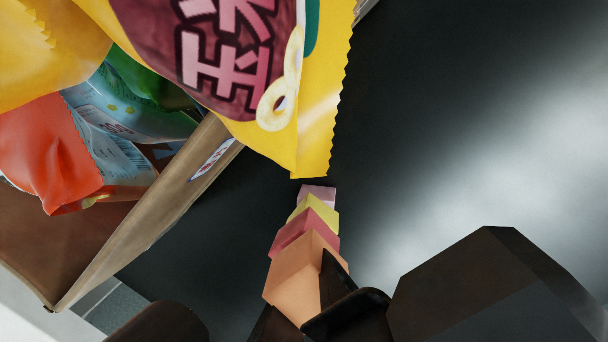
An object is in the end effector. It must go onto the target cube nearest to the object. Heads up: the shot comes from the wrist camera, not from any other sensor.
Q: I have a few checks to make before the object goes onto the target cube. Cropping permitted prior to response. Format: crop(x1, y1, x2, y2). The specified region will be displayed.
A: crop(250, 160, 390, 300)
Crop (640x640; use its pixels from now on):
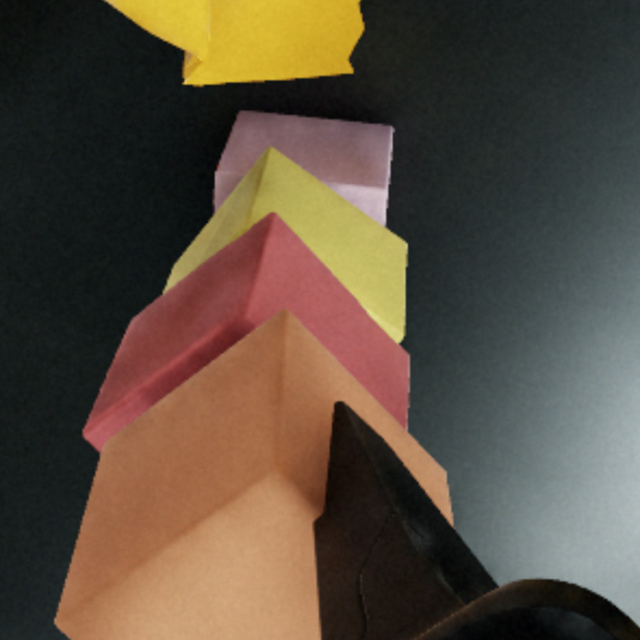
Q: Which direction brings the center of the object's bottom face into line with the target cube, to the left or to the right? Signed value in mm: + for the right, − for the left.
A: -4.8
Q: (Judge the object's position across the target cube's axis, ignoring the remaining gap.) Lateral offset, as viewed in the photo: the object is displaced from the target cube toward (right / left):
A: Right
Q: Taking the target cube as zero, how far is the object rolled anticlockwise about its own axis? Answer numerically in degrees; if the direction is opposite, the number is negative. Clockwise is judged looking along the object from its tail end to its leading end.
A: -1
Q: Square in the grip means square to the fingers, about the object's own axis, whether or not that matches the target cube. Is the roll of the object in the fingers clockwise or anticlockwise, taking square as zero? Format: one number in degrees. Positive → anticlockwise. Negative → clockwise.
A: 0
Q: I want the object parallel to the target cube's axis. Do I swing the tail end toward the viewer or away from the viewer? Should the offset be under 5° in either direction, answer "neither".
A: neither
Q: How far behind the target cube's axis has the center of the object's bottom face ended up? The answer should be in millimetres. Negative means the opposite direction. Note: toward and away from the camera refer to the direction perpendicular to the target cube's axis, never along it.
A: -8.6
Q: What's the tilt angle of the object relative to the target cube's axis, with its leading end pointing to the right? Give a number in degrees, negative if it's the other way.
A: -4
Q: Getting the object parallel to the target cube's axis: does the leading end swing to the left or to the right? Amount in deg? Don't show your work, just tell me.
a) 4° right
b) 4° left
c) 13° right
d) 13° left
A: a
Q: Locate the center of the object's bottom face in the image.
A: [273, 456]
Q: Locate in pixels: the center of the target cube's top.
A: [239, 458]
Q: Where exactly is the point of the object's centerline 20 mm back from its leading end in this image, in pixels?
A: [267, 554]
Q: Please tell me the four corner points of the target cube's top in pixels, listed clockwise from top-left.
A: [76, 435], [243, 310], [408, 482], [236, 593]
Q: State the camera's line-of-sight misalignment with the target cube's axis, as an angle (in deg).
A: 38
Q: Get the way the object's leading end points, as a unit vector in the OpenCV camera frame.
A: [0.06, -0.32, 0.95]
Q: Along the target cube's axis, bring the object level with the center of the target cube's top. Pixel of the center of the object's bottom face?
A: [281, 418]
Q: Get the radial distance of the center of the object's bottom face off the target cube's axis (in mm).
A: 9.9
